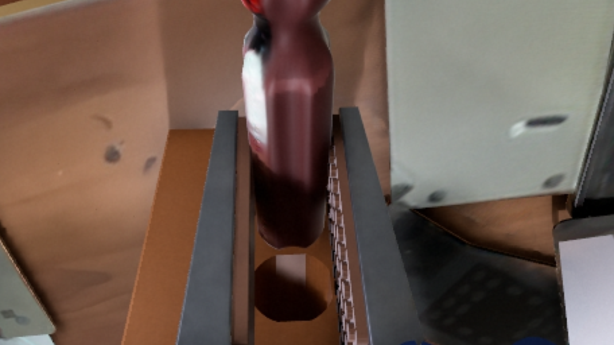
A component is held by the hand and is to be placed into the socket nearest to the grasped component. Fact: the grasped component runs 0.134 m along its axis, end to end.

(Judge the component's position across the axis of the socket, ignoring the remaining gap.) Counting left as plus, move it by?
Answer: -1 mm
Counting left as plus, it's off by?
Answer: 1 mm
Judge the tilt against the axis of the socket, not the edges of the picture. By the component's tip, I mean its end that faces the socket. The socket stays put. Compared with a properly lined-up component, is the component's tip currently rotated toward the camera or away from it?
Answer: The tip is rotated 12° away from the camera.
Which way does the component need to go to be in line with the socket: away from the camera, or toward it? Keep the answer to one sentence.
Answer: It needs to go toward the camera.
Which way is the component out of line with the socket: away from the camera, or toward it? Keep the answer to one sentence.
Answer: It is out of line away from the camera.
